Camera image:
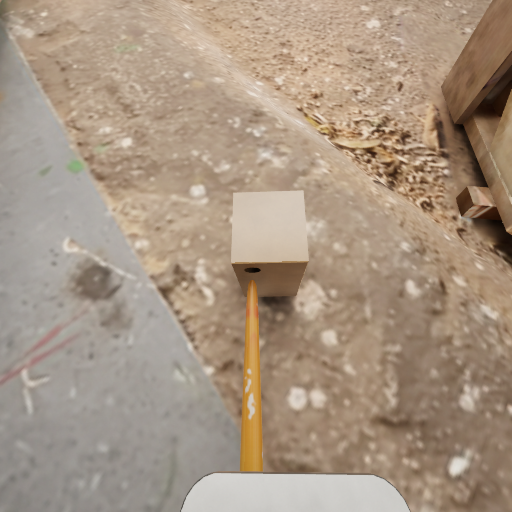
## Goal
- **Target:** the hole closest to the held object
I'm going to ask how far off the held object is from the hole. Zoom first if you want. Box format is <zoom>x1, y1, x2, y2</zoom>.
<zoom>200, 250, 300, 350</zoom>
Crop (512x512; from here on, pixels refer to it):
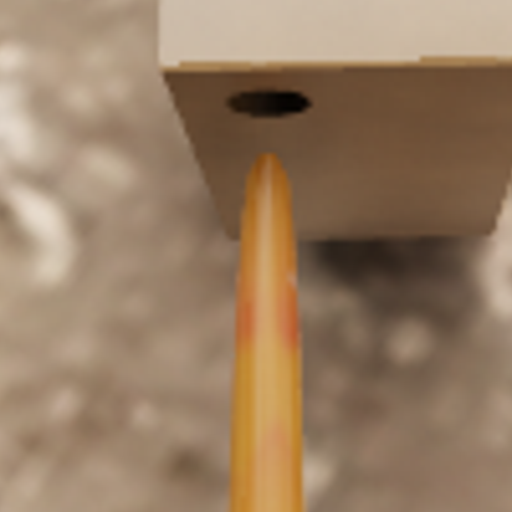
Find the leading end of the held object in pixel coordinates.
(267, 155)
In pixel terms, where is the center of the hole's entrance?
(268, 103)
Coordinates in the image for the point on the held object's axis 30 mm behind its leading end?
(266, 448)
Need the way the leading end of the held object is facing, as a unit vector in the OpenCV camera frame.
[0.00, -0.93, 0.37]
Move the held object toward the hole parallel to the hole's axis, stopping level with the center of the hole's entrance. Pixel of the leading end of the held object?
(267, 127)
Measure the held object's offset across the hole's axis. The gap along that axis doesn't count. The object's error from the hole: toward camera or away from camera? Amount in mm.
Away from camera, 7.9 mm.
